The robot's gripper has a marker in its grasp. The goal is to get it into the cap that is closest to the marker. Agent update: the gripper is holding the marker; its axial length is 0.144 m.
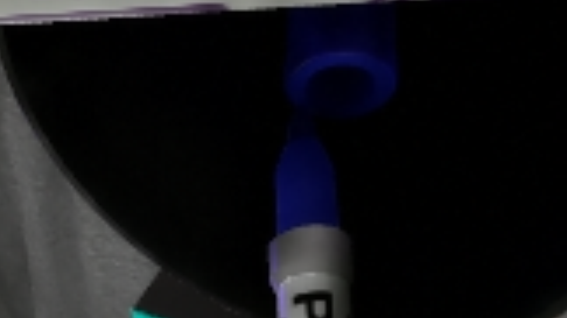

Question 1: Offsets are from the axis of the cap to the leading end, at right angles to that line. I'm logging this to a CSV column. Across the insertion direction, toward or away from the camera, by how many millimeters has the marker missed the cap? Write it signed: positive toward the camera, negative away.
-2.0
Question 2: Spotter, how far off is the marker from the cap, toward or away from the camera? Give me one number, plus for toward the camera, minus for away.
-2.0 mm
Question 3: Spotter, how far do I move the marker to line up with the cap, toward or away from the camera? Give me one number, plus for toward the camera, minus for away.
+2.0 mm
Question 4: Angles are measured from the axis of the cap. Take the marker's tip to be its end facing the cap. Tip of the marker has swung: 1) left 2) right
1
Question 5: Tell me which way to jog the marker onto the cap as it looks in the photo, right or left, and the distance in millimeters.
Right, 5.7 millimeters
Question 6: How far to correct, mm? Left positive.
-5.7 mm
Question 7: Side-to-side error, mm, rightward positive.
-5.7 mm
